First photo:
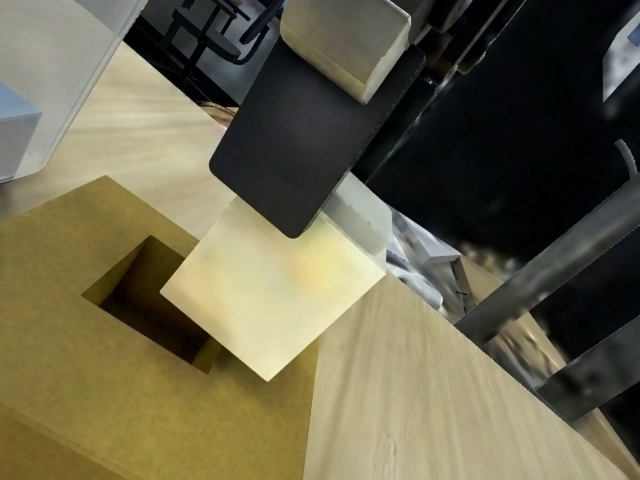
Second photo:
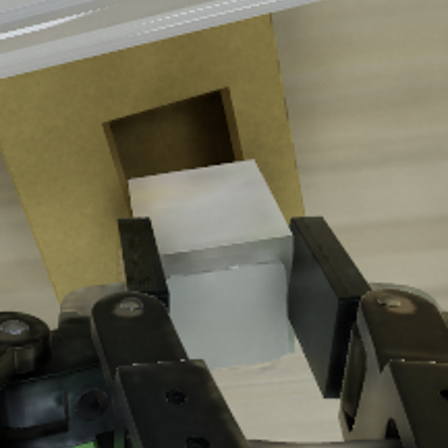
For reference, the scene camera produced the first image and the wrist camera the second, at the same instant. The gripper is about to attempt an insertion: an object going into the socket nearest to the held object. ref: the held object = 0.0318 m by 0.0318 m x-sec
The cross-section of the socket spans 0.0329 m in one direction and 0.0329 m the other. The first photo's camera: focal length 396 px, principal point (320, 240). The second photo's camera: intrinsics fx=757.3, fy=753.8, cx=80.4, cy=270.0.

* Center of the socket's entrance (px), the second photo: (179, 163)
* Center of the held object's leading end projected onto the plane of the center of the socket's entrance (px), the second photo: (192, 208)
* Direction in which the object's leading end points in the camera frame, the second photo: [-0.02, -0.53, 0.84]

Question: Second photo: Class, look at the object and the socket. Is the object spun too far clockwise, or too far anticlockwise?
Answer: clockwise

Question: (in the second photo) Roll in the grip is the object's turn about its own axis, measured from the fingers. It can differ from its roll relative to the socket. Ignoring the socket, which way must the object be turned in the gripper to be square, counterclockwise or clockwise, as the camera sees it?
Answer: It must be turned clockwise in the gripper.

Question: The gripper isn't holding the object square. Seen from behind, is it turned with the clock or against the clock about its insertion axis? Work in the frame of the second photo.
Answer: It's turned against the clock.
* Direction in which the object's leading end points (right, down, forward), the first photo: [-0.65, 0.68, 0.35]
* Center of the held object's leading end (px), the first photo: (238, 304)
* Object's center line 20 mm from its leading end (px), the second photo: (208, 263)

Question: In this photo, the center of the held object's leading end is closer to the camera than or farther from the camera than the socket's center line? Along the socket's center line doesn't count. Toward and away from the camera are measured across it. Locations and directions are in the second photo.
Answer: Farther

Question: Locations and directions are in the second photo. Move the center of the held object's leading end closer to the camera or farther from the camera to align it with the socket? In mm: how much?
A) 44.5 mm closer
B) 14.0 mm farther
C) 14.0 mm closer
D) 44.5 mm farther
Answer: C
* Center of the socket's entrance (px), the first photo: (176, 296)
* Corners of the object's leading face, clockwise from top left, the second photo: (127, 179), (254, 158), (259, 265), (143, 282)
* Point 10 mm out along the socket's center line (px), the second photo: (183, 178)
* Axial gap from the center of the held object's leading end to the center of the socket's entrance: 8.8 mm
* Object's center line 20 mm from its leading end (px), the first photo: (286, 254)

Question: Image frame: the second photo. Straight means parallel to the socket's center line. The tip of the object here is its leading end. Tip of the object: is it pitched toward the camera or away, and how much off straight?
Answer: Toward, 2°

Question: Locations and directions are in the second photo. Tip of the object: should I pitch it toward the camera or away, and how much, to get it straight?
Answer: Away, 2°
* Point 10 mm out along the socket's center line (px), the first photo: (195, 271)
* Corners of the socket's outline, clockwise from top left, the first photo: (80, 295), (150, 234), (243, 298), (207, 375)

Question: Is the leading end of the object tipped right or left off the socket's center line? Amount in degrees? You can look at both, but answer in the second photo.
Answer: 1 degree left
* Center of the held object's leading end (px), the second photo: (196, 223)
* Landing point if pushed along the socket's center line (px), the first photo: (220, 325)

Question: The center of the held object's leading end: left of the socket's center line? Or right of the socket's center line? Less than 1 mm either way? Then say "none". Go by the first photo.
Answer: Right

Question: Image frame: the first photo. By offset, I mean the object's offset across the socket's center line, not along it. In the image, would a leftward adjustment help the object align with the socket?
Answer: Yes

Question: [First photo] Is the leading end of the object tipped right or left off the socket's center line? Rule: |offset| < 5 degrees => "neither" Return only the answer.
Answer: neither
